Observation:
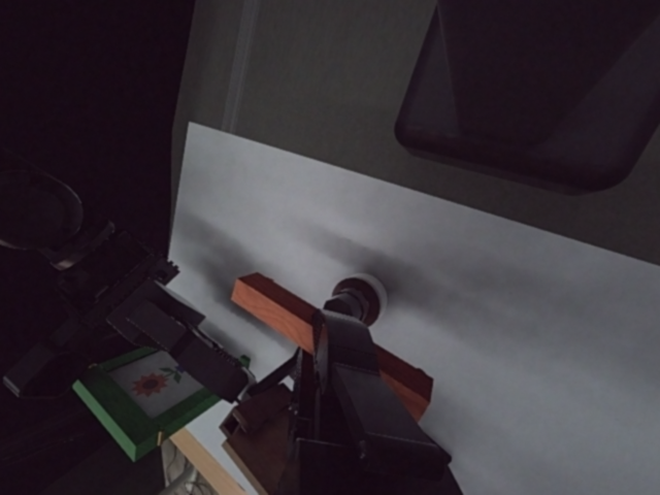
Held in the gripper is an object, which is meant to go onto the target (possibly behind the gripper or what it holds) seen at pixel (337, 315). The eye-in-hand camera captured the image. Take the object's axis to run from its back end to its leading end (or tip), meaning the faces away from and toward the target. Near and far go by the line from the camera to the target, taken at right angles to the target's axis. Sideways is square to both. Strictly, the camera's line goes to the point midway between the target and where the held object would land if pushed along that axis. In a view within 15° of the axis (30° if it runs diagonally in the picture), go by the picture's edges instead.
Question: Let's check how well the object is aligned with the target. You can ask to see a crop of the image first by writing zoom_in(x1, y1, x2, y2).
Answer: zoom_in(220, 190, 470, 440)
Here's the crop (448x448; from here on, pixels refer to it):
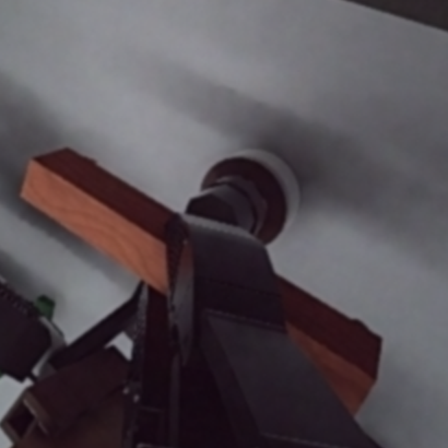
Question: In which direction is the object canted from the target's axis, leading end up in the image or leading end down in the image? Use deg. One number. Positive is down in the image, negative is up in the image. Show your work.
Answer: Leading end at (212, 234)
10 mm back along its center line: (203, 242)
If it were straight, that would be at (202, 241)
The difference has a component of 1.3 px down in the image
At about 2.29 px/mm, that's 1.3 / 2.29 = 0.6 mm
Its back end leans asin(0.6 / 10) = 3° that way, so its leading end points up in the image
Answer: -3
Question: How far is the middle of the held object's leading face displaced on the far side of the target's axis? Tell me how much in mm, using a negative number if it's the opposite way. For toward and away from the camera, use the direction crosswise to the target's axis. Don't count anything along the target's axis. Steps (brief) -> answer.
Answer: Leading end at (212, 234), target at (209, 225)
Gap along the axis ≈ 6.1 mm
Pushed straight on, it lands at (217, 230)
Its miss has a component of 3.9 px toward the camera
Scale that way ≈ 1.77 px/mm
Offset = 3.9 / 1.77 = 2.2 mm
Answer: -2.2
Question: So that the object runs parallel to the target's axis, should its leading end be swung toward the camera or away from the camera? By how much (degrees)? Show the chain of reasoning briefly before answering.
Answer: If it were straight, the object would be seen about 33° from end-on
It's seen about 33° from end-on
Its back end leans 33 - 33 = 0°
Answer: 0 degrees
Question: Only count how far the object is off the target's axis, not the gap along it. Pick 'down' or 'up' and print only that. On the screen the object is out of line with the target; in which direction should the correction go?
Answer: up
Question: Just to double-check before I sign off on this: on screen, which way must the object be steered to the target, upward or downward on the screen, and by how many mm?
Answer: Upward, 3.9 mm
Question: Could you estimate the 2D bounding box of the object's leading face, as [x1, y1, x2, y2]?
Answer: [91, 158, 364, 329]
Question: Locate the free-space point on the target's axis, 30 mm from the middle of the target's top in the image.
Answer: (178, 247)
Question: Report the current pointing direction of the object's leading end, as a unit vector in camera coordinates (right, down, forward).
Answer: [0.43, -0.13, 0.89]
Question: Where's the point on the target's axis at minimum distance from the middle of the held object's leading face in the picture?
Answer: (204, 229)
